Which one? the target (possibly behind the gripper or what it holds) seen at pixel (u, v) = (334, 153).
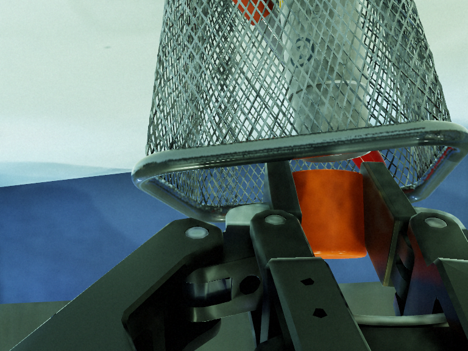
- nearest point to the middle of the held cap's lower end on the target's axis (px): (337, 174)
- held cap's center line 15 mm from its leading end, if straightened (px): (326, 224)
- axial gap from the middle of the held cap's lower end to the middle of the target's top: 7 mm
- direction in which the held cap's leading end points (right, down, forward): [0.01, -0.98, 0.20]
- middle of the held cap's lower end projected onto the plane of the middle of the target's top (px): (319, 156)
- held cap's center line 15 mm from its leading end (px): (322, 224)

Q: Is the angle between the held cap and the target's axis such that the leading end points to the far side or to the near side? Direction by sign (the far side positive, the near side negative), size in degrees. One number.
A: -0.9
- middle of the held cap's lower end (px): (321, 177)
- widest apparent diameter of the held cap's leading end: 85 px
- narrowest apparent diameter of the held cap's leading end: 16 px

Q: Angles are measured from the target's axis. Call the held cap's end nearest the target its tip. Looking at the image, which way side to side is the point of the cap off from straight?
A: Right

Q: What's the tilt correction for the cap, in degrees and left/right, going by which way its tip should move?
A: 4.6° left

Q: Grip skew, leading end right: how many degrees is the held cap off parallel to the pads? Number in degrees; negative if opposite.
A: -0.4
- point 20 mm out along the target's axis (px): (341, 215)
